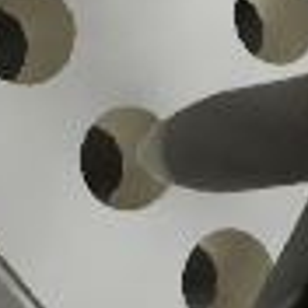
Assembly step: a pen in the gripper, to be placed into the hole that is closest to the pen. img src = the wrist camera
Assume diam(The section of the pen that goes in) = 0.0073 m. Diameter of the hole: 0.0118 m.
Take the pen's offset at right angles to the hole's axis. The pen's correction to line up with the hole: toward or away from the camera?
Toward
